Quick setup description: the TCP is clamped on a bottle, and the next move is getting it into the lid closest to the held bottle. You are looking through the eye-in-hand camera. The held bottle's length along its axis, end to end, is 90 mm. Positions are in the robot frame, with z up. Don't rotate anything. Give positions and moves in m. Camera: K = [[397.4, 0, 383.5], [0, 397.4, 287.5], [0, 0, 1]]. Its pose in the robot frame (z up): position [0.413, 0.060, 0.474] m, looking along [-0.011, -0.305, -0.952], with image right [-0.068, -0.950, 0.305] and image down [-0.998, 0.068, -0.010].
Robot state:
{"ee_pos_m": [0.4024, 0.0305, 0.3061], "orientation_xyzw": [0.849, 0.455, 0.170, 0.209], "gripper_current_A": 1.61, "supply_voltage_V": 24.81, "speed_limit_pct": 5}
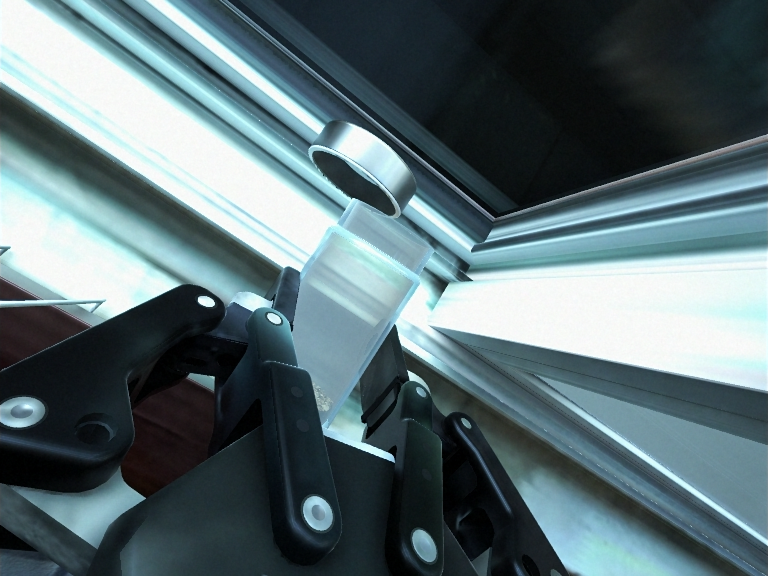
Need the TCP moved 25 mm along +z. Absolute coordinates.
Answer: [0.4024, 0.0305, 0.3311]
